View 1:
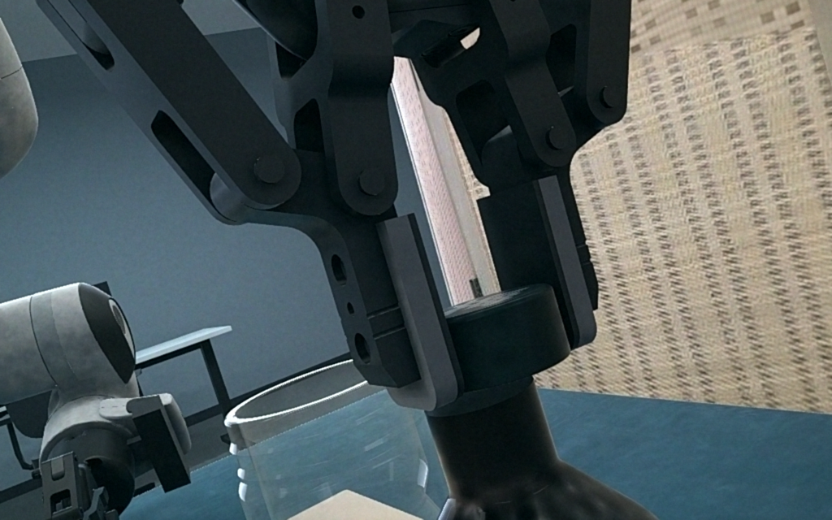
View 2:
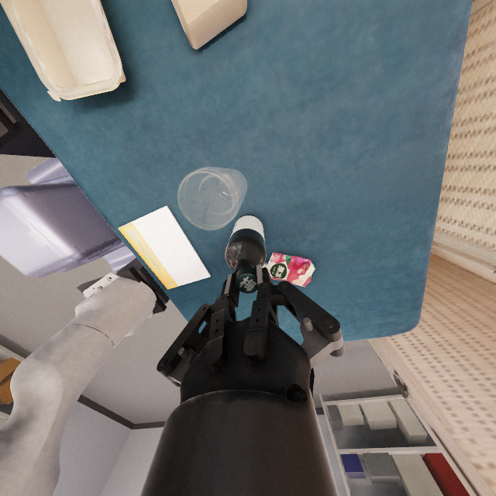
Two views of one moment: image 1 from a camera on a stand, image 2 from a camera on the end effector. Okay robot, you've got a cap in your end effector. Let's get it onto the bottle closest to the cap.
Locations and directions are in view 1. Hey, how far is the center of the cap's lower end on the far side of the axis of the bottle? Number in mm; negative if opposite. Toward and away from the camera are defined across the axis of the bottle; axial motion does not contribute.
1.0
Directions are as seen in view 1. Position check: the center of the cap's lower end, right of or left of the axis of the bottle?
right
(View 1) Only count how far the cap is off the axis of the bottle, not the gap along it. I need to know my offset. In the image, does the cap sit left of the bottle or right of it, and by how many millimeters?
Right of it, 6.3 mm
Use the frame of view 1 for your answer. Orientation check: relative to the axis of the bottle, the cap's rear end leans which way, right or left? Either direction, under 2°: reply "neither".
neither
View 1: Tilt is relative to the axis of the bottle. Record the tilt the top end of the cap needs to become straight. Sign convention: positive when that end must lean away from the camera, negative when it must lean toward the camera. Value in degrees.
-2°
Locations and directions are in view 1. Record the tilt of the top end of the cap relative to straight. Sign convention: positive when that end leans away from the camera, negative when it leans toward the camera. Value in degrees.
2°
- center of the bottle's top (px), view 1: (478, 393)
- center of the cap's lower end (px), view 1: (502, 370)
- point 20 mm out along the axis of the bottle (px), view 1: (449, 303)
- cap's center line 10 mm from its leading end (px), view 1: (488, 324)
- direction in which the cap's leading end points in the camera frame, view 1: [0.29, 0.96, 0.01]
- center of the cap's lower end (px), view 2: (248, 276)
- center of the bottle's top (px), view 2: (243, 275)
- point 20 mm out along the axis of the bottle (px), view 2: (242, 285)
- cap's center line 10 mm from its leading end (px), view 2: (248, 281)
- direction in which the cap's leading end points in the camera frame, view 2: [0.02, -0.42, 0.91]
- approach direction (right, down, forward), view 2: [0.05, -0.45, 0.89]
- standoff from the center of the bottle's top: 3.1 mm
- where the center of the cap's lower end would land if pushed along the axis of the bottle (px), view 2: (248, 275)
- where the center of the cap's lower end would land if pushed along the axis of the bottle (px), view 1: (506, 383)
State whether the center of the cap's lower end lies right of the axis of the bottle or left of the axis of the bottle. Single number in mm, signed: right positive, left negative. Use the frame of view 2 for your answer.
6.3
